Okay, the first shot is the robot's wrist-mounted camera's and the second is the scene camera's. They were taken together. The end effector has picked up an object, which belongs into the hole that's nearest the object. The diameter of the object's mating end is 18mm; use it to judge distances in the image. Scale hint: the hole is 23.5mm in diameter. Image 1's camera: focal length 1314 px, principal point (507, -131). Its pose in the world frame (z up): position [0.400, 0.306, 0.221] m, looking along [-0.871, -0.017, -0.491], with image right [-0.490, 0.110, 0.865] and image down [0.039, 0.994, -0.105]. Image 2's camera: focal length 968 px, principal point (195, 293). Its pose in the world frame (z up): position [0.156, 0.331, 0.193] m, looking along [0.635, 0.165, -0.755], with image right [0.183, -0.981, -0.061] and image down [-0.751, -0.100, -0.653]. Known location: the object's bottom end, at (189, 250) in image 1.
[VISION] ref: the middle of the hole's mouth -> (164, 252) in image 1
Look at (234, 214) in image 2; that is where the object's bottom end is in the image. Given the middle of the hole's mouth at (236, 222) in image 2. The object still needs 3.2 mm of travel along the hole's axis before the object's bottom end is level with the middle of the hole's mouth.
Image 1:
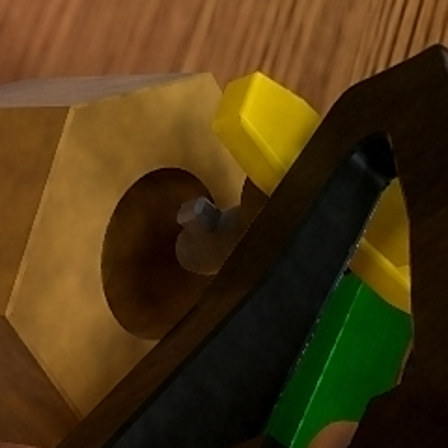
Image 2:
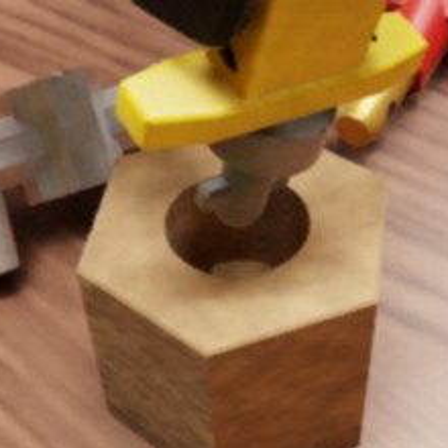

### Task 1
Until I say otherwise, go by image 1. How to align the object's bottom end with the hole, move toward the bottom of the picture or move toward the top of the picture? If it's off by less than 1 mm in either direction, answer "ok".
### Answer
ok
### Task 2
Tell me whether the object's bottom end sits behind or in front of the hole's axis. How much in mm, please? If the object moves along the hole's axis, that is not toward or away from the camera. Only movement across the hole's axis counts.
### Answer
1 mm behind
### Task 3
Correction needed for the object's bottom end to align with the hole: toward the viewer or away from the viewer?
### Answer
Toward
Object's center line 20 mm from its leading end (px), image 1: (296, 217)
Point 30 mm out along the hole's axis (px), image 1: (334, 261)
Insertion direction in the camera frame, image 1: [-0.86, 0.10, 0.49]
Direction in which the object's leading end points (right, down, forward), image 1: [-0.83, 0.35, 0.44]
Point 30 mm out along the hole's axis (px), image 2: (230, 67)
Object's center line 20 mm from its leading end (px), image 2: (264, 122)
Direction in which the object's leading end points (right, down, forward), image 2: [-0.18, 0.58, 0.79]
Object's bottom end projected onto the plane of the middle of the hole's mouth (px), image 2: (235, 228)
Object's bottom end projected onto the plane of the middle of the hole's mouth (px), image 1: (172, 249)
